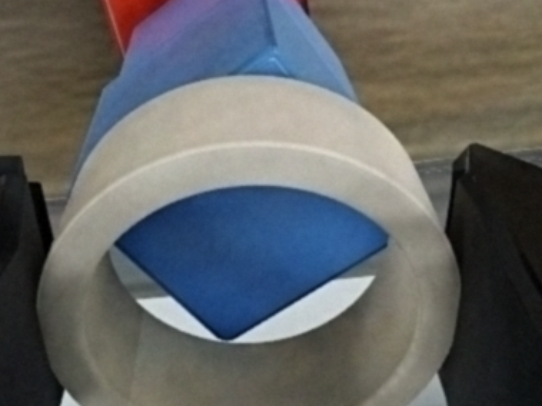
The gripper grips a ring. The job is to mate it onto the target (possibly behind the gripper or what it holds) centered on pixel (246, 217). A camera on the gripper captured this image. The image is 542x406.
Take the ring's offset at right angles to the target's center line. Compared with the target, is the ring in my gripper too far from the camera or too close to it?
It's too far from the camera.
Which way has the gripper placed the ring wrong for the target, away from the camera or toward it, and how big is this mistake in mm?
Away from the camera, 2.2 mm.
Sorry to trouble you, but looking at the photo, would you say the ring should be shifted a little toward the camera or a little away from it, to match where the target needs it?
toward
